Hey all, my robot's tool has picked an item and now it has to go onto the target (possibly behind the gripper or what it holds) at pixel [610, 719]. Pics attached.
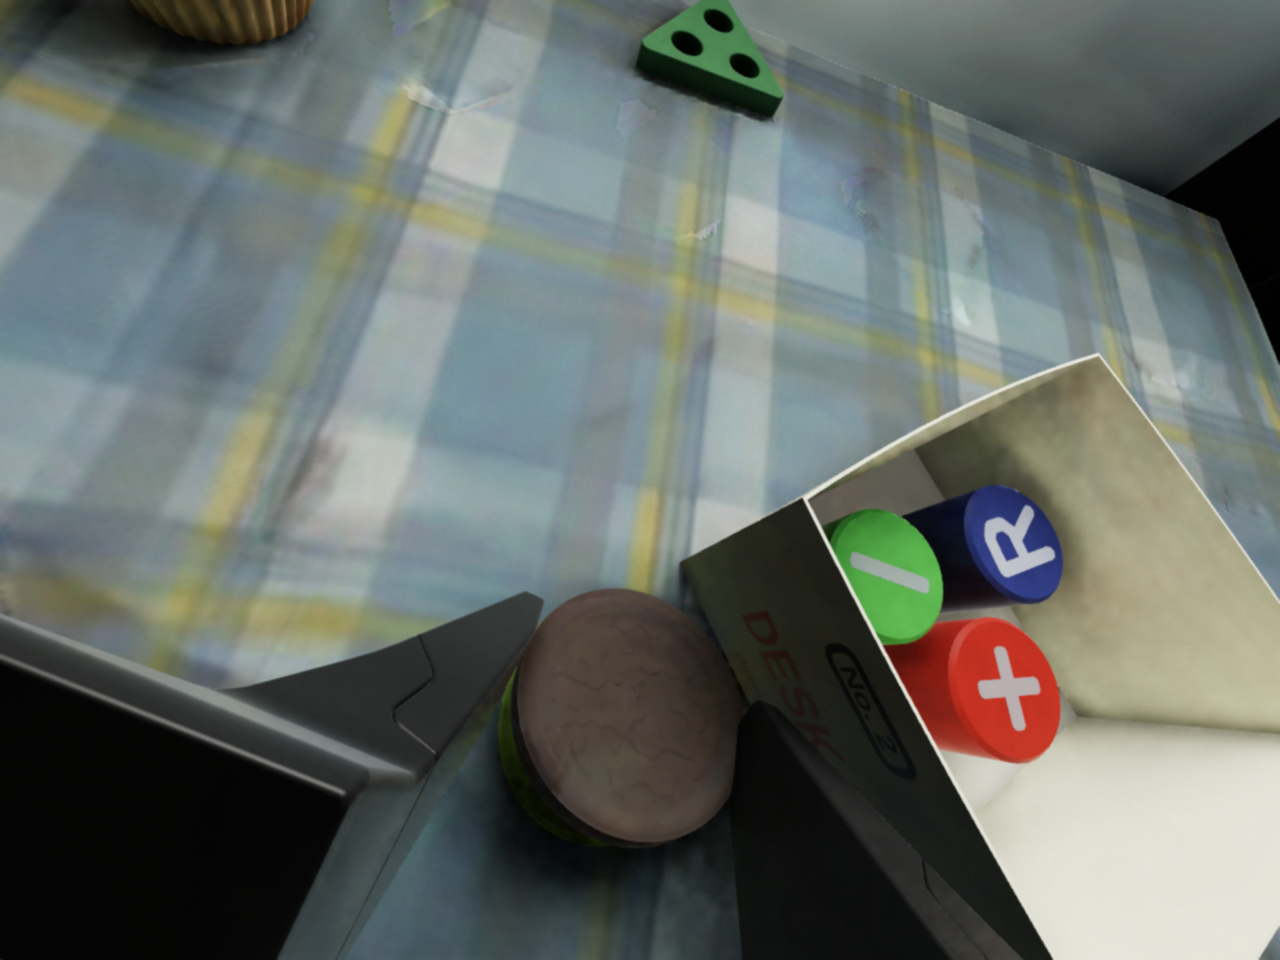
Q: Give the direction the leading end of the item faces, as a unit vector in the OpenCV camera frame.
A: [-0.40, 0.64, 0.65]

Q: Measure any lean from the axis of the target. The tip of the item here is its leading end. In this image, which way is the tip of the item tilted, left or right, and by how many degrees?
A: Left, 9.2 degrees

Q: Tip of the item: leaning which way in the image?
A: Left

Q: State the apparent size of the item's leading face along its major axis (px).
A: 253 px

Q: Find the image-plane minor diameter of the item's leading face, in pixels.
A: 212 px

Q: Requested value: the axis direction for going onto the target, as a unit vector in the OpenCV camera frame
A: [-0.27, 0.32, 0.91]

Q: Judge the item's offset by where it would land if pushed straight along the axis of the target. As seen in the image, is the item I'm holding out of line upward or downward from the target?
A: upward

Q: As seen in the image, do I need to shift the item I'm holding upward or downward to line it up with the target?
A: downward

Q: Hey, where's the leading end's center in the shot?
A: x=626, y=708

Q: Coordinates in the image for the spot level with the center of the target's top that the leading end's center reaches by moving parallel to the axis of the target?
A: x=613, y=704

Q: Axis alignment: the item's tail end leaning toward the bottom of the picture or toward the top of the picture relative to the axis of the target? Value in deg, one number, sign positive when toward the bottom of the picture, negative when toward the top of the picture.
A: -23.0

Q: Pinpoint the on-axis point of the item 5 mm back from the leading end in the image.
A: x=636, y=698
